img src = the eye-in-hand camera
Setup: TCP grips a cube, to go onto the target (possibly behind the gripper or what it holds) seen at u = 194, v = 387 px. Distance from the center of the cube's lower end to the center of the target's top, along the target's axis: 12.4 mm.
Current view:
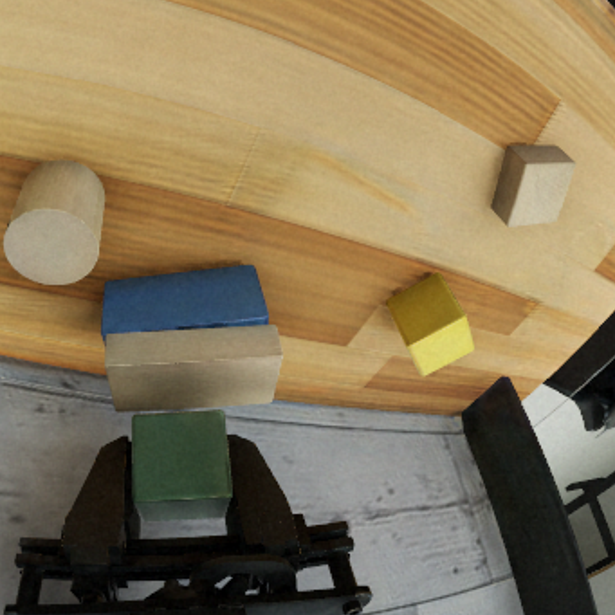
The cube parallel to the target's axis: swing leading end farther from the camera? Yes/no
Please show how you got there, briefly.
Leading end at (178, 428)
30 mm back along its center line: (183, 510)
If it were straight, that would be at (184, 507)
The difference has a component of 3.6 px farther from the camera
At about 1.07 px/mm, that's 3.6 / 1.07 = 3.4 mm
Its rear end leans asin(3.4 / 30) = 7° that way, so its leading end points closer to the camera
So: Yes
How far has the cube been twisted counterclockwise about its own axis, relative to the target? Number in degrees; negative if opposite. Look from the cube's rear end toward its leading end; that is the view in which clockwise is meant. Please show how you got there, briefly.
Across its leading end, its midline runs from (135, 430) to (222, 425)
Matched to the target, that would run from (135, 430) to (222, 425)
So it's rolled about 0°
So: 0
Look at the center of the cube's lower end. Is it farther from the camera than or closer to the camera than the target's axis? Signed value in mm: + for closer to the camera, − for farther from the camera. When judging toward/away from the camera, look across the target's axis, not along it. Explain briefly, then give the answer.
Leading end at (178, 428), target at (194, 387)
Gap along the axis ≈ 12.4 mm
Pushed straight on, it lands at (177, 399)
Its miss has a component of 10.8 px farther from the camera
Scale that way ≈ 1.56 px/mm
Offset = 10.8 / 1.56 = 6.9 mm
So: -6.9
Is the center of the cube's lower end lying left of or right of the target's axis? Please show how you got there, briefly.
Leading end at (178, 428), target at (194, 387)
Gap along the axis ≈ 12.4 mm
Pushed straight on, it lands at (177, 399)
Its miss has a component of 18.6 px left
Scale that way ≈ 2.78 px/mm
Offset = 18.6 / 2.78 = 6.7 mm
So: Left
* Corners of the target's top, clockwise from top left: (103, 366), (284, 355), (273, 403), (114, 413)
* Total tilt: 6°
